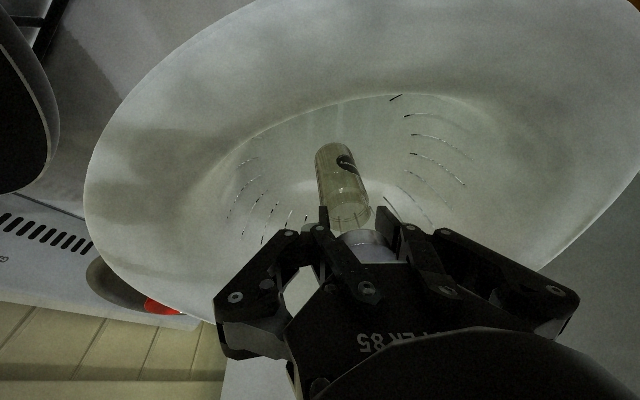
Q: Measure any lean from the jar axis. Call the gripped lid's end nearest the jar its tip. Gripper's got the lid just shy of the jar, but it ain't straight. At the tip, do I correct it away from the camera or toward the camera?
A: Toward

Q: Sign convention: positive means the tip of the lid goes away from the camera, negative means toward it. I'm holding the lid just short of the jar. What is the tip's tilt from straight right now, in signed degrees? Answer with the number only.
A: 13
